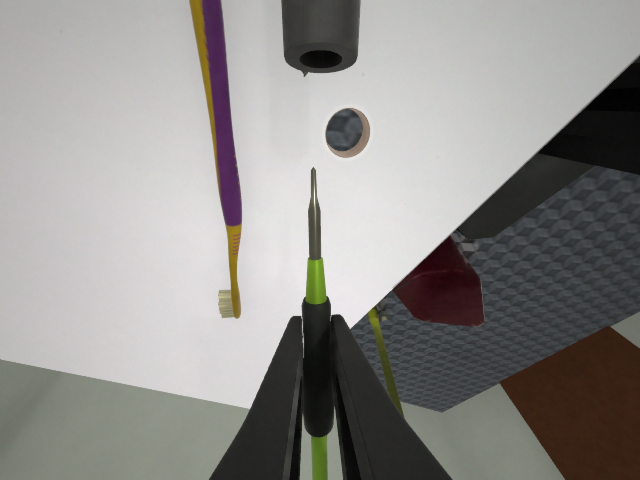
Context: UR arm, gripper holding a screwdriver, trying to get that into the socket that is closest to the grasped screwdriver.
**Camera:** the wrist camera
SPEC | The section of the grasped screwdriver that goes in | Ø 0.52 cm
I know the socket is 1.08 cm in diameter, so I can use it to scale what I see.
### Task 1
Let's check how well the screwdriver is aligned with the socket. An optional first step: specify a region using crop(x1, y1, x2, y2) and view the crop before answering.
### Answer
crop(130, 0, 490, 360)
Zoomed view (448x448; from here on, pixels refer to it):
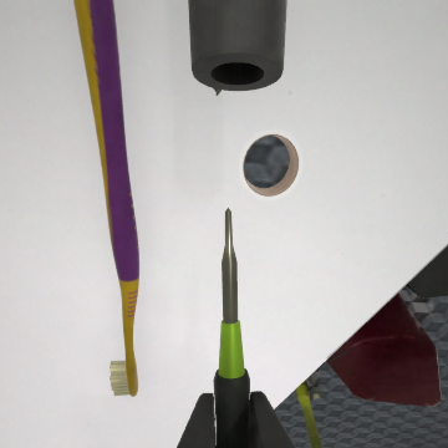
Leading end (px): [228, 207]
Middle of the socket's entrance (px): [237, 74]
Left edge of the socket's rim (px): [210, 74]
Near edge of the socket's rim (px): [237, 62]
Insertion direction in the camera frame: [0.00, -0.94, -0.35]
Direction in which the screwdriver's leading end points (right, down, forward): [-0.02, -0.98, -0.19]
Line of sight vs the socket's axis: 71°
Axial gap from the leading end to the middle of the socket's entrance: 25 mm
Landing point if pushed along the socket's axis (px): [226, 64]
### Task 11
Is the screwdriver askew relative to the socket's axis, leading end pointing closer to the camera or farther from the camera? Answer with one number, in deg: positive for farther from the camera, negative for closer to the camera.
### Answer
9
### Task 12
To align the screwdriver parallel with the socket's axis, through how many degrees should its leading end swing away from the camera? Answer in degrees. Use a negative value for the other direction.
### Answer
-9
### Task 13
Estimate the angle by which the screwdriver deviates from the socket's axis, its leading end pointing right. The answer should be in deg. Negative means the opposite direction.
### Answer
-1
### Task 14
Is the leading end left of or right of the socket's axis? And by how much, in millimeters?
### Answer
2 mm left
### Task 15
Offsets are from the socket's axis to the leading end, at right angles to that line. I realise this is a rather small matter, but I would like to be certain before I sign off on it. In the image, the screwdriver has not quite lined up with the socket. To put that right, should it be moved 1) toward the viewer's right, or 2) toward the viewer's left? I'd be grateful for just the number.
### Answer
1
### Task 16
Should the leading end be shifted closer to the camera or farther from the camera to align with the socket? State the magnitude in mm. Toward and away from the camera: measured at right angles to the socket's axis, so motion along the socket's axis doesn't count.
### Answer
5 mm farther
